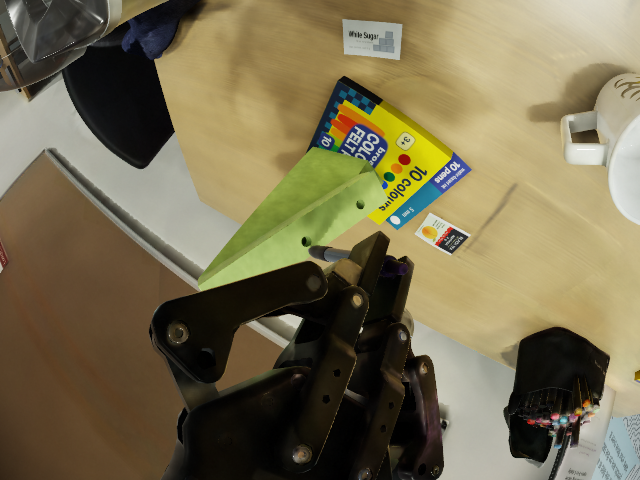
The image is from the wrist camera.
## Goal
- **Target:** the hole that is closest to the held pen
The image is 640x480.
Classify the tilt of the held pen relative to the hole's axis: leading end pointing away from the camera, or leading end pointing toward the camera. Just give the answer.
Away

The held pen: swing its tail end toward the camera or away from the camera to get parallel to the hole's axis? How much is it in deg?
Away, 6°

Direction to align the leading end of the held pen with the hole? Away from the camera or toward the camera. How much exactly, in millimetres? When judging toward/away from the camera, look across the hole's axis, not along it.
Toward, 3.8 mm

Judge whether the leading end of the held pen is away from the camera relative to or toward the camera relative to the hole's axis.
Away

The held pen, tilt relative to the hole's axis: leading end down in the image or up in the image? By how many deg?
Down, 1°
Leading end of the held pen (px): (309,250)
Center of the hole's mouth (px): (306,241)
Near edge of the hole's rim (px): (301,240)
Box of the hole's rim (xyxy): [301, 236, 311, 246]
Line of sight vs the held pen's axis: 16°
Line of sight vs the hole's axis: 21°
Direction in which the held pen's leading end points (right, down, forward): [-0.31, -0.02, 0.95]
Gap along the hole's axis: 2.4 mm
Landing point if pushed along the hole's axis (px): (308,250)
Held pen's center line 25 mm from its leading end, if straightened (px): (321,253)
